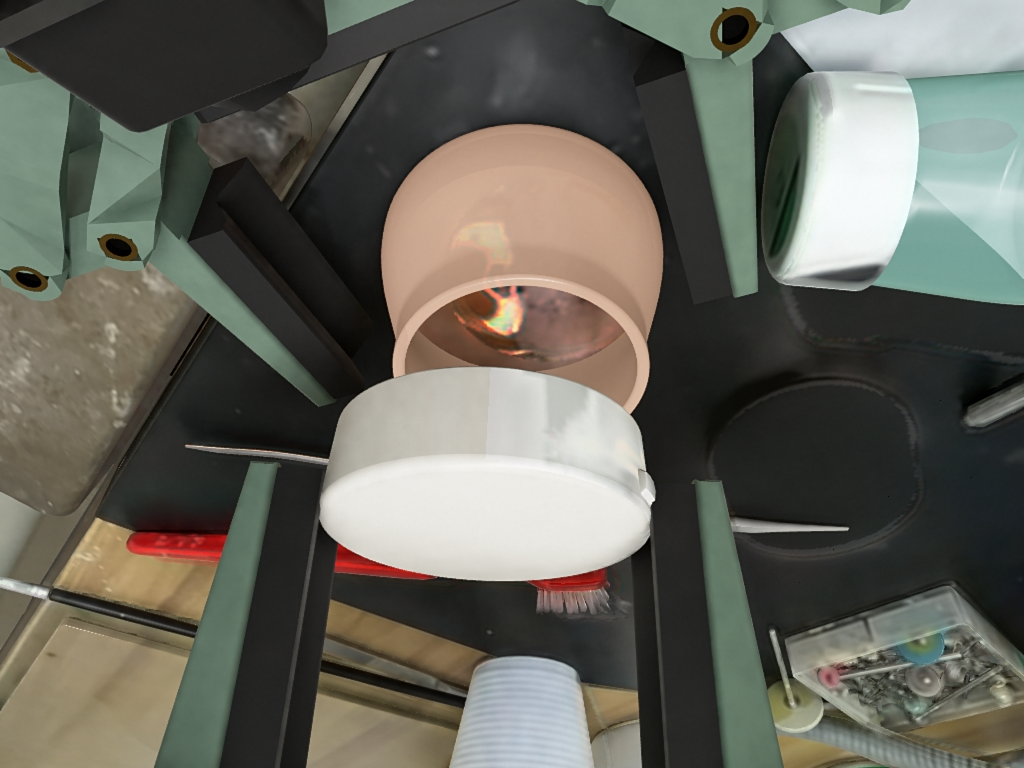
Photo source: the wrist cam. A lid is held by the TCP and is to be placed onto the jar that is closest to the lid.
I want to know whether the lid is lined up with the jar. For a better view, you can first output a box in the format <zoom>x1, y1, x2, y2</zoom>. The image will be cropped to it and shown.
<zoom>180, 120, 730, 670</zoom>
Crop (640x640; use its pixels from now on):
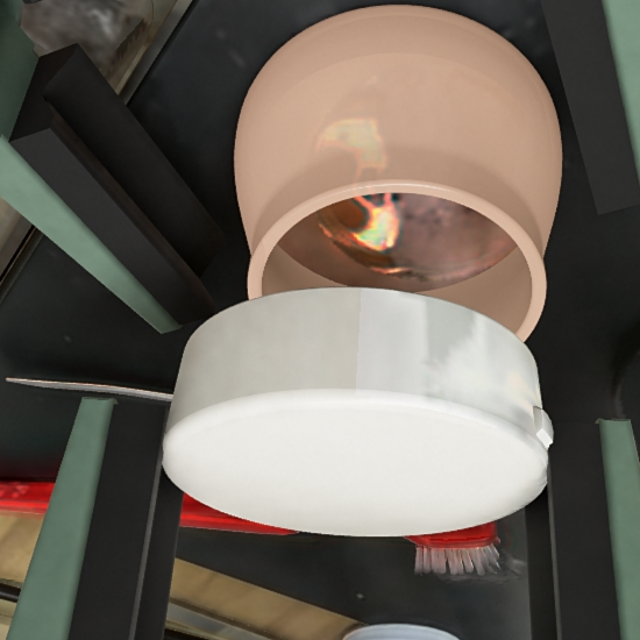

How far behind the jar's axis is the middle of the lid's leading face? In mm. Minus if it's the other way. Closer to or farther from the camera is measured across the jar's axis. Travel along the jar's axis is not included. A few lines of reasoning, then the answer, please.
Leading end at (360, 377), jar at (396, 300)
Gap along the axis ≈ 12.2 mm
Pushed straight on, it lands at (363, 322)
Its miss has a component of 22.6 px away from the viewer
Scale that way ≈ 4.1 px/mm
Offset = 22.6 / 4.1 = 5.5 mm
Answer: 5.5

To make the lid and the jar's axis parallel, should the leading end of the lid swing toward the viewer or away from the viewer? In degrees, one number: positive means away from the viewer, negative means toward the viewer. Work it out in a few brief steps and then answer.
Leading end at (360, 377)
10 mm back along its center line: (357, 435)
If it were straight, that would be at (358, 428)
The difference has a component of 8.9 px away from the viewer
At about 3.84 px/mm, that's 8.9 / 3.84 = 2.3 mm
Its back end leans asin(2.3 / 10) = 13° that way, so its leading end points toward the viewer
Answer: 13

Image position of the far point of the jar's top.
(391, 394)

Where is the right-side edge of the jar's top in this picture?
(546, 304)

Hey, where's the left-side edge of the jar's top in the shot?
(245, 296)

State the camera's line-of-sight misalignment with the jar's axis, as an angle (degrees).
46

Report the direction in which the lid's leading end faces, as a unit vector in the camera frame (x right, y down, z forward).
[0.03, -0.86, 0.51]

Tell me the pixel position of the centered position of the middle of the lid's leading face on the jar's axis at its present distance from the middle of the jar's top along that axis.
(395, 356)
